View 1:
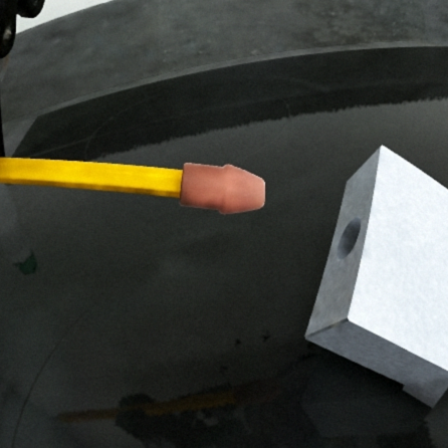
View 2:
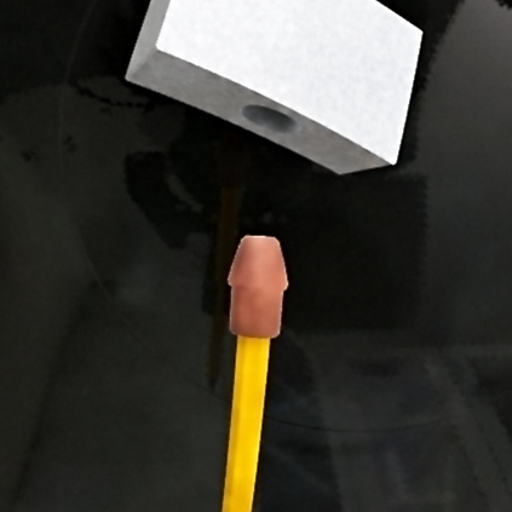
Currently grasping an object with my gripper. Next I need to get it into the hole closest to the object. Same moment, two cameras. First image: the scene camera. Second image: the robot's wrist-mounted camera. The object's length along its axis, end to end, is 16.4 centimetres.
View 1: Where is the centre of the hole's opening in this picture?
[348, 238]

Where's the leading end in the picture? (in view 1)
[263, 193]

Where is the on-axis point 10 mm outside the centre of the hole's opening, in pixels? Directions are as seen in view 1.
[320, 222]

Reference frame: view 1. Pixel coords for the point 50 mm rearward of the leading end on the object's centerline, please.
[82, 175]

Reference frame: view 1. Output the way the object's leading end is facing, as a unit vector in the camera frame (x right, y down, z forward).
[0.99, 0.11, 0.02]

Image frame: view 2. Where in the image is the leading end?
[260, 236]

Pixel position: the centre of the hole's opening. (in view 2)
[270, 119]

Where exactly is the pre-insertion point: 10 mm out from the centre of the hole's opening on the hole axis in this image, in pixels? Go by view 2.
[260, 156]

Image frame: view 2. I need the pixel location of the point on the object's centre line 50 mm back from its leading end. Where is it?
[244, 442]

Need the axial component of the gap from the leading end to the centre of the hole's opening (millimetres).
29.4 mm

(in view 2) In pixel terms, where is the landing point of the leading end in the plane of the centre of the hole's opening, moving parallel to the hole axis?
[292, 122]

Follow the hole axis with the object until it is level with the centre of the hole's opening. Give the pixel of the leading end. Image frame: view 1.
[353, 242]

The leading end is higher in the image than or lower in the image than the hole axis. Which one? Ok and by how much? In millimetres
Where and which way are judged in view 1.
lower, 0.2 mm

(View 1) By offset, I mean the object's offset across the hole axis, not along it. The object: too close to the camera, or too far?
Too close

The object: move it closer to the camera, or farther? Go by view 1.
Farther

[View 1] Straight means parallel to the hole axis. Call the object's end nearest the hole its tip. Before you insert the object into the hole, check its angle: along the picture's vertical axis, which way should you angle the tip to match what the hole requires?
Down

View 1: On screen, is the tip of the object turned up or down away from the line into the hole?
up

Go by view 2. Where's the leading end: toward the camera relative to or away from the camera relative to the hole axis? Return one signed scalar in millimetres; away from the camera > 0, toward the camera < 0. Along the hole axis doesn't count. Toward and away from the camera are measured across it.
-2.3
